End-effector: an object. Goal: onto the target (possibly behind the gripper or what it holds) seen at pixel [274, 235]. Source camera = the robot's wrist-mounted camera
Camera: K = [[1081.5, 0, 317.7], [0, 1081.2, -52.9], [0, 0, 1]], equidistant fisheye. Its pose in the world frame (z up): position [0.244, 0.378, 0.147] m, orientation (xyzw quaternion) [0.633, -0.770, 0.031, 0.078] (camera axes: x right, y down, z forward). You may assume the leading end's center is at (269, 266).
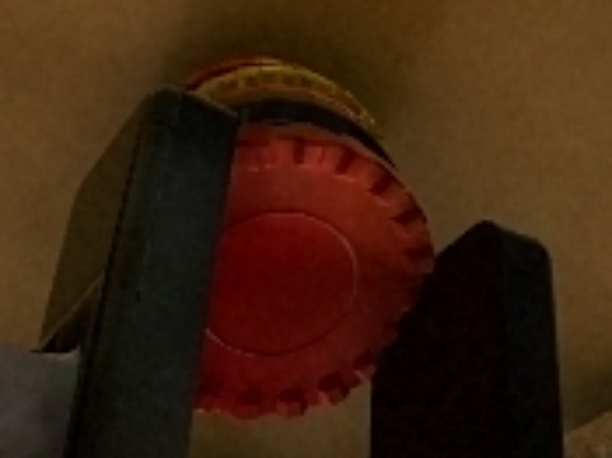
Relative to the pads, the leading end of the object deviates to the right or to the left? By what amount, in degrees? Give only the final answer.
0 degrees

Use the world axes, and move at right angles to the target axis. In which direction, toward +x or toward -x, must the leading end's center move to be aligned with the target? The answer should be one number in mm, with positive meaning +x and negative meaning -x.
-1.9

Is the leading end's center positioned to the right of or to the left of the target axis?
Left

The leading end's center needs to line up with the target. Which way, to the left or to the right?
Right

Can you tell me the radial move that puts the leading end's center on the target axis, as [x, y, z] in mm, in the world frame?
[-1.9, -2.0, 0.0]

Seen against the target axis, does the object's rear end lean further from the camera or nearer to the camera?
Further

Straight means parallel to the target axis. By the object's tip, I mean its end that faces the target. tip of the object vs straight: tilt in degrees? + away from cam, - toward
-10°

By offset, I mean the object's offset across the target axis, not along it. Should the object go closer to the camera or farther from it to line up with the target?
Farther

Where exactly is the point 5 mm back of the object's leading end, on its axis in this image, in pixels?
(278, 290)

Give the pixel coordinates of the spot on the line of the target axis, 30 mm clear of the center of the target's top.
(316, 340)

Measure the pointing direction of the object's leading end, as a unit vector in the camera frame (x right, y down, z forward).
[-0.21, -0.21, 0.96]

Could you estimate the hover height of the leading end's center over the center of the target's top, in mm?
14.3

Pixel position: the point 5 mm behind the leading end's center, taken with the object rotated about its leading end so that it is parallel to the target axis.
(275, 283)

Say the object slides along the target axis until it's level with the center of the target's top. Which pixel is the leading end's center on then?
(254, 224)
